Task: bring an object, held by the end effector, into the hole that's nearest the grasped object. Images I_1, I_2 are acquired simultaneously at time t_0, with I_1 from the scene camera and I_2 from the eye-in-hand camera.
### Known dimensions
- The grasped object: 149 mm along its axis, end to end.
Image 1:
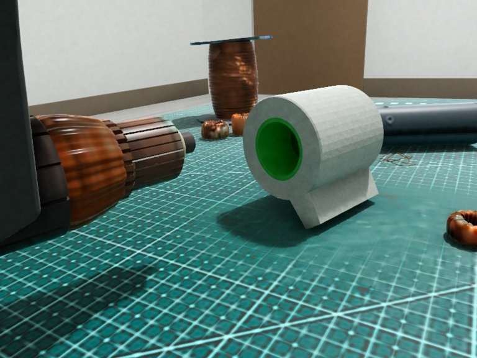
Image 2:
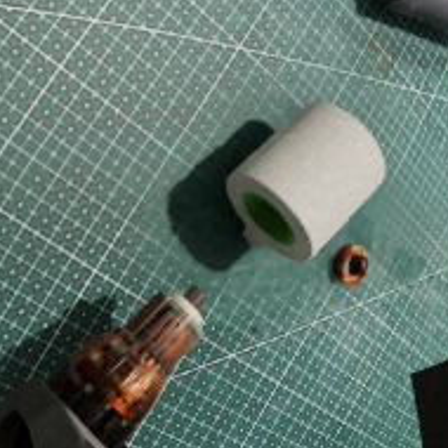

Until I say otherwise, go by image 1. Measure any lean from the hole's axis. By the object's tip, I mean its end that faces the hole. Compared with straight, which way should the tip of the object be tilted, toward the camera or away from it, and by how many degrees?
Toward the camera, 2°
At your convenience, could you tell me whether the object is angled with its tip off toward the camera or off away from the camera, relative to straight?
Away
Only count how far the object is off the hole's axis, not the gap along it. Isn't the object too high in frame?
Yes
